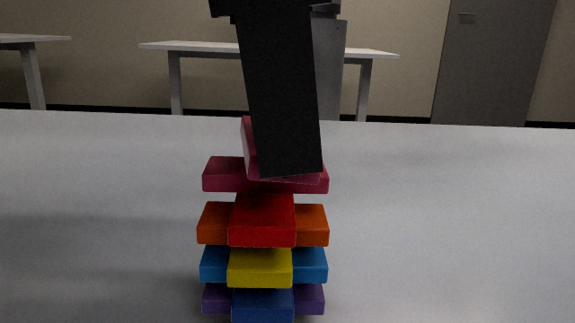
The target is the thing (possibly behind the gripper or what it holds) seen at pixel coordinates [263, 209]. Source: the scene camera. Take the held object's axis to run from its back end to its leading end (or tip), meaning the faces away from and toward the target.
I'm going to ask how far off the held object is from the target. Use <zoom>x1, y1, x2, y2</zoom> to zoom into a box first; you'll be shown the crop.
<zoom>180, 90, 320, 230</zoom>
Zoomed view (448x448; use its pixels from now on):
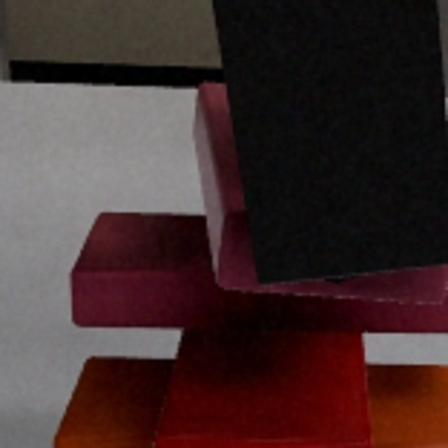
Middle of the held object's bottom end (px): (299, 209)
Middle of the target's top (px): (268, 383)
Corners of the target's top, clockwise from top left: (178, 331), (366, 336), (375, 446), (148, 440)
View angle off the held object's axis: 71 deg
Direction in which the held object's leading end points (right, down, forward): [-0.15, 0.93, 0.34]
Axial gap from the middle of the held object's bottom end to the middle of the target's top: 15.1 mm
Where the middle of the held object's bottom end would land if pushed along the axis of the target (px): (295, 347)
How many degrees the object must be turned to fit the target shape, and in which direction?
9° clockwise
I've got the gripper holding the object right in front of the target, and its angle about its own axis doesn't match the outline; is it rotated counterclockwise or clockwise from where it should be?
It's rotated 9° counterclockwise from where it should be.
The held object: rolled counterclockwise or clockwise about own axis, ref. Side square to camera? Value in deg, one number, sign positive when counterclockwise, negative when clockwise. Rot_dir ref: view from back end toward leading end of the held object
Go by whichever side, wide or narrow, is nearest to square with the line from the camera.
10
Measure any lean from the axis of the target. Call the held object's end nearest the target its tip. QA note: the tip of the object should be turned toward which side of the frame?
Right
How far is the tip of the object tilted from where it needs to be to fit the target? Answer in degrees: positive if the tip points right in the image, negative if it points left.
-6°
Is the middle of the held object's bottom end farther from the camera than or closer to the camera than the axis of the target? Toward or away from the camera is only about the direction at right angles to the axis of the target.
Farther
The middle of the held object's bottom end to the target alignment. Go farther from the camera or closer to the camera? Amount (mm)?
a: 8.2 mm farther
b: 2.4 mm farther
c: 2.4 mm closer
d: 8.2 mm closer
d
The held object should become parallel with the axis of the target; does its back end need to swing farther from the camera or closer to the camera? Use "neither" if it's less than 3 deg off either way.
neither
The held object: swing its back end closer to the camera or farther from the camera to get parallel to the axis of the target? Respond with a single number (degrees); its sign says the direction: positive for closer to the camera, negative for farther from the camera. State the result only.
-1
